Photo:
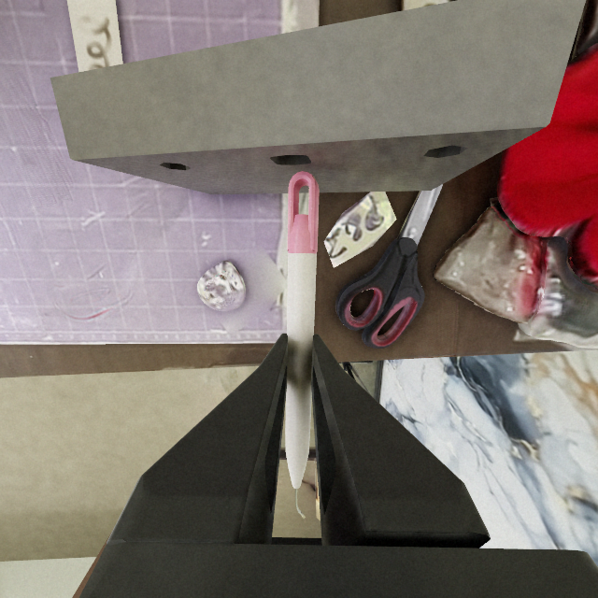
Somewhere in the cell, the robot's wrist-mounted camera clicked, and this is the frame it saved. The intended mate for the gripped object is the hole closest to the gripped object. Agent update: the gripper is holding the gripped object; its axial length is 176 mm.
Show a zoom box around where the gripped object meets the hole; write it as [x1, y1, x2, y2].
[220, 110, 390, 280]
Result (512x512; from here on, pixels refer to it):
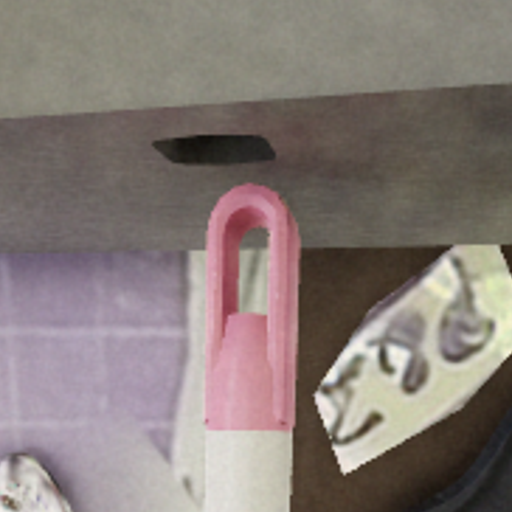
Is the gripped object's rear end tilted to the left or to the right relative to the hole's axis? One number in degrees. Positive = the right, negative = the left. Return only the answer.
0
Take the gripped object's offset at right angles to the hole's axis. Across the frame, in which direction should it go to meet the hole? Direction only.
left
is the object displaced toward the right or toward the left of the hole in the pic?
toward the right
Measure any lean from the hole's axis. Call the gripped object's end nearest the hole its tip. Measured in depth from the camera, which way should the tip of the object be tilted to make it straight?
Toward the camera
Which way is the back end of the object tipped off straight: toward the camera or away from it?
The back end is tipped toward the camera.
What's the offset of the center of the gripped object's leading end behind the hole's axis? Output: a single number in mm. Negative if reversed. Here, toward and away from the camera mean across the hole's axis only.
6.1
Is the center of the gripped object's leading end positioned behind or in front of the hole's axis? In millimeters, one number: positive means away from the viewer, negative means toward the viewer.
6.1
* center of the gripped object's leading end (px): [255, 190]
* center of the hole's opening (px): [215, 150]
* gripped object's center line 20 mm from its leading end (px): [251, 340]
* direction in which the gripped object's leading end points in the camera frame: [0.02, -0.98, -0.17]
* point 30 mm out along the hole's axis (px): [214, 390]
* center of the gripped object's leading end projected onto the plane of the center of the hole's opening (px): [255, 164]
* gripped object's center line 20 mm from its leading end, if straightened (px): [251, 341]
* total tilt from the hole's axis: 7 degrees
